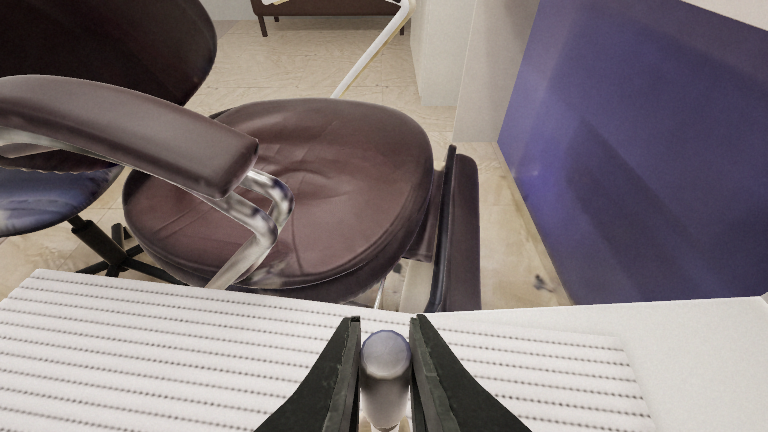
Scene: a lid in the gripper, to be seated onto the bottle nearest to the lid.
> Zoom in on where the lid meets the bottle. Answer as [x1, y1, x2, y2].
[330, 312, 450, 432]
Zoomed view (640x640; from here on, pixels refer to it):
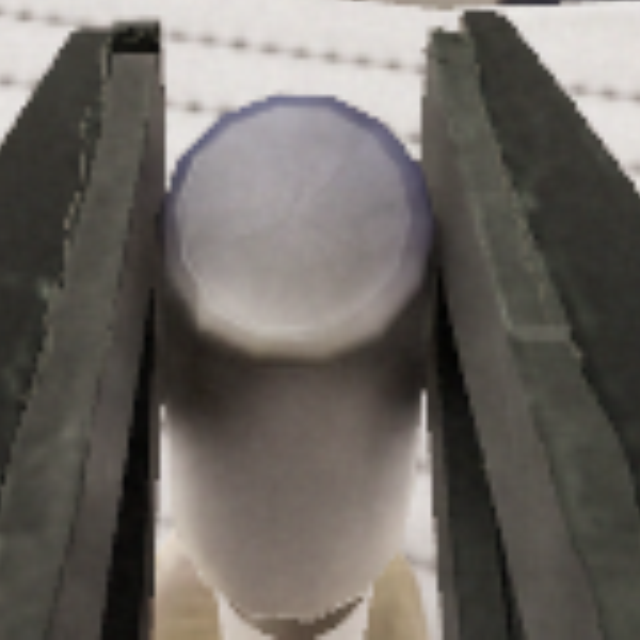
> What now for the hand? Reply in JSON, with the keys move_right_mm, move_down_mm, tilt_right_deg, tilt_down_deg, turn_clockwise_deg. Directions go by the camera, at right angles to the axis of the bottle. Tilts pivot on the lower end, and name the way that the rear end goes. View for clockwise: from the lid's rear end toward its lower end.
{"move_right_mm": 0.2, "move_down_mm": 0.2, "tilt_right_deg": -1, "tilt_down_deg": 4, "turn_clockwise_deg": 0}
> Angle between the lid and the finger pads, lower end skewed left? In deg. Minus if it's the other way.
0
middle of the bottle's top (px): (294, 539)
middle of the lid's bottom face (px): (291, 485)
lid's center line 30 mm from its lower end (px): (295, 286)
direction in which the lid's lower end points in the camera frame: [-0.01, 0.75, 0.66]
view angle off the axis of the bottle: 12 degrees
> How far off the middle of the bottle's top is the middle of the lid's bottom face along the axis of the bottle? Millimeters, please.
Hard to tell when looking along the axis: probably 11 to 26 mm. A look from the side would settle it.
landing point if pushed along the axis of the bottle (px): (291, 536)
